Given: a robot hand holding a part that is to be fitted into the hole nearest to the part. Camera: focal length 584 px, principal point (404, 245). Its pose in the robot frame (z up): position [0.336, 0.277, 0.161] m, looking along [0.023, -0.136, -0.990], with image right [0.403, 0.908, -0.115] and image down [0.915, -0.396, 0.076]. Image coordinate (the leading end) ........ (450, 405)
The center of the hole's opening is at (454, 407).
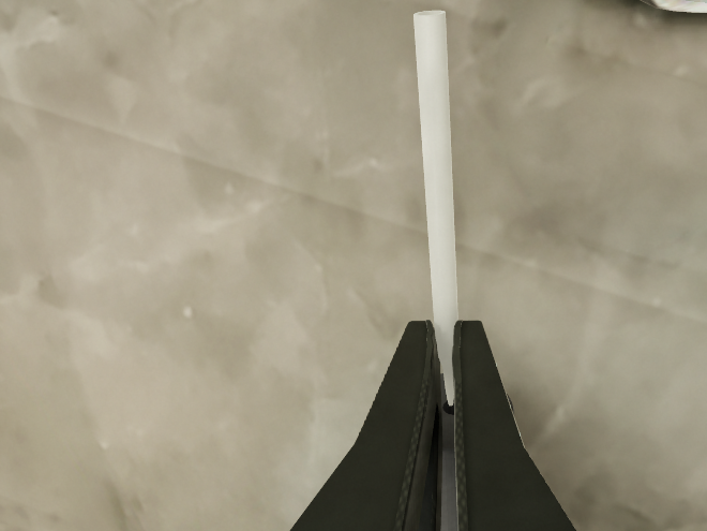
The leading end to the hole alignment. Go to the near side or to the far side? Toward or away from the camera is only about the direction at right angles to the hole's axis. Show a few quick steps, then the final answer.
Leading end at (450, 405), hole at (454, 407)
Gap along the axis ≈ 8.2 mm
Pushed straight in, it lands at (451, 435)
Its miss has a component of 28.7 px to the near side
Scale that way ≈ 3.04 px/mm
Offset = 28.7 / 3.04 = 9.4 mm
Answer: Far side
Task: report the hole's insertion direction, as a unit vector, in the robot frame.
[0.87, -0.36, -0.33]
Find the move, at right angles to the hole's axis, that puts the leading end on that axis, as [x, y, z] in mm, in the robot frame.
[-2.7, 1.5, -9.0]
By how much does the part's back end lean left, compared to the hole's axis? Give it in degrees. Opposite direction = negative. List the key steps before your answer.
Leading end at (450, 405)
50 mm back along its center line: (438, 185)
If it were straight, that would be at (442, 173)
The difference has a component of 4.0 px left
At about 5.87 px/mm, that's 4.0 / 5.87 = 0.7 mm
Its back end leans asin(0.7 / 50) = 1° that way, so its leading end points right
Answer: 1
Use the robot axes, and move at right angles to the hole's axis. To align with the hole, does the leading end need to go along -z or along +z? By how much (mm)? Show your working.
Move right ≈ 0.8 mm, along [0.37, 0.93, -0.05]
Move to the far side ≈ 9.5 mm, along [-0.32, 0.08, -0.94]
z: 0.8 × -0.05 + 9.5 × -0.94 = -9.0 mm
Answer: 9.0 mm -z
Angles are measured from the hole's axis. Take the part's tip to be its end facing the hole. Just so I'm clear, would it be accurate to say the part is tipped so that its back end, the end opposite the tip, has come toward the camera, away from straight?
Yes
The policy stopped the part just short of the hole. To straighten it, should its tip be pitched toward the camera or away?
Its tip should be pitched toward the camera.
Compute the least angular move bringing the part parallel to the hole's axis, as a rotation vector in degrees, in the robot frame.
[-3, -6, 0]
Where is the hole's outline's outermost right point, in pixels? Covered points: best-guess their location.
(466, 406)
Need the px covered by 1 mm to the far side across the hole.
2.8
